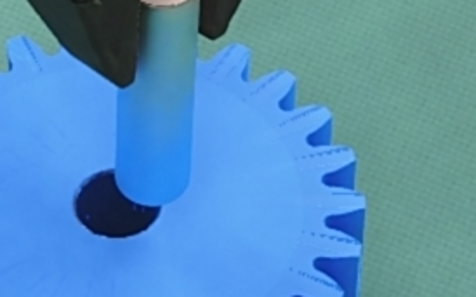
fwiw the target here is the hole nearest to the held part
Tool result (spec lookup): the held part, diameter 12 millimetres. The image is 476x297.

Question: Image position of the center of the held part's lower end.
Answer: x=152, y=177
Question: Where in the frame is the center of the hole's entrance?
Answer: x=117, y=203
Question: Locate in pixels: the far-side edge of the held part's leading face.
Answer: x=152, y=147
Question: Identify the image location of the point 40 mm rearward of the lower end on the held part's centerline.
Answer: x=158, y=19
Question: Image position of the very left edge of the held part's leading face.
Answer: x=115, y=177
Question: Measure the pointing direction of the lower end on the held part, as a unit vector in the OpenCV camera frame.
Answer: [-0.03, 0.60, 0.80]
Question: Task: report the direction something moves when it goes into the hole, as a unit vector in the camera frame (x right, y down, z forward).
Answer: [0.00, 0.64, 0.77]
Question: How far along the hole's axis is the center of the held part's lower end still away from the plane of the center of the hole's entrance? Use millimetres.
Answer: 10.9 mm
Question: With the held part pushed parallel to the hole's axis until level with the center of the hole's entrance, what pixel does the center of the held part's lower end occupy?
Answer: x=152, y=219
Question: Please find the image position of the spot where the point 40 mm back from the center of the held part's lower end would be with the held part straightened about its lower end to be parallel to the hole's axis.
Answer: x=152, y=10
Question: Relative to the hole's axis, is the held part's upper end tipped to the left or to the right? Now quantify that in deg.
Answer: right, 1°
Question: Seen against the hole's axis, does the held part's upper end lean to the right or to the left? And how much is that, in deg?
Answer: right, 1°
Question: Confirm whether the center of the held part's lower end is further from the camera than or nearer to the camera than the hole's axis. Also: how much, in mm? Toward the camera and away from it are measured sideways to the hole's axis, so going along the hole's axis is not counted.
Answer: nearer, 3.5 mm
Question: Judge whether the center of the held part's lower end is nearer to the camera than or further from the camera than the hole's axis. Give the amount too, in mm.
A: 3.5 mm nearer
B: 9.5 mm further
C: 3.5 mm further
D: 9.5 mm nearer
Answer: A
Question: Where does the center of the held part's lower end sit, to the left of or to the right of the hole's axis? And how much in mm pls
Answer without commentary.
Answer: right, 5.7 mm
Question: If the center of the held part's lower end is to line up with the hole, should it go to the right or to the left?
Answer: left
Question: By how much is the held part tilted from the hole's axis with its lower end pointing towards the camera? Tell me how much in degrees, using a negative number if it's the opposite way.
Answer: -3
